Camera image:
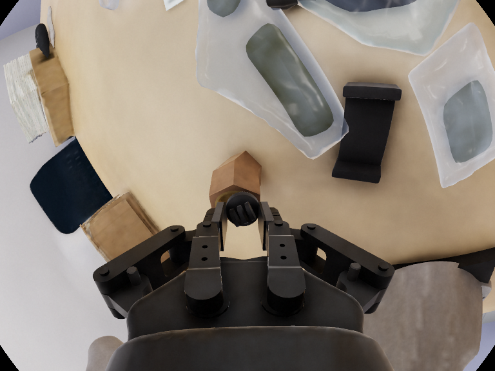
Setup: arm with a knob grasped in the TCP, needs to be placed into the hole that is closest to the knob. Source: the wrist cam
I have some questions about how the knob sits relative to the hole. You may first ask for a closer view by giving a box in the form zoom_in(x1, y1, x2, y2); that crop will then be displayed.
zoom_in(180, 130, 290, 240)
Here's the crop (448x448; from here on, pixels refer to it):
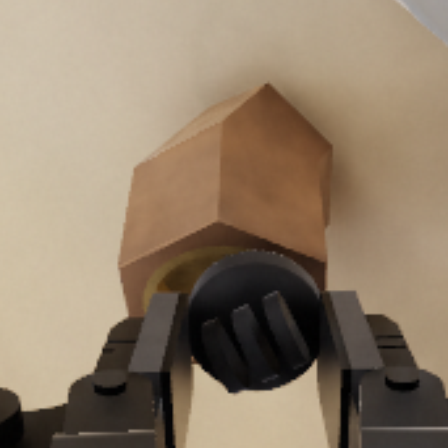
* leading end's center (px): [255, 312]
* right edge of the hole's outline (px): [297, 306]
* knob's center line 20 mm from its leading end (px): [256, 358]
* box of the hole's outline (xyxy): [153, 254, 296, 351]
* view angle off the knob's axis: 24°
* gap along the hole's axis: 9.0 mm
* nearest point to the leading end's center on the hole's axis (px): [224, 338]
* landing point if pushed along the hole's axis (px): [255, 280]
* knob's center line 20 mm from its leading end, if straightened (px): [256, 393]

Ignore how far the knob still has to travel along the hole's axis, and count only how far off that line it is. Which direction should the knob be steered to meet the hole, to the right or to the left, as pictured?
It should be steered to the left.

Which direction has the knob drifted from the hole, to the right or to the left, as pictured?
It has drifted to the right.

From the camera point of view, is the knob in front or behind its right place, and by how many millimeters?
In front, 8.0 mm

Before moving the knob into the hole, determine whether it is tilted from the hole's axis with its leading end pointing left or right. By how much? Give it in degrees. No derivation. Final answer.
0°

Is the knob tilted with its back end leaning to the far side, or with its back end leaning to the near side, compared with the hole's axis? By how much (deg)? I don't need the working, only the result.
near side, 24°

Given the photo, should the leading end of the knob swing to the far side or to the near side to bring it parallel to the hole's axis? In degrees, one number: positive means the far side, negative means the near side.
-24
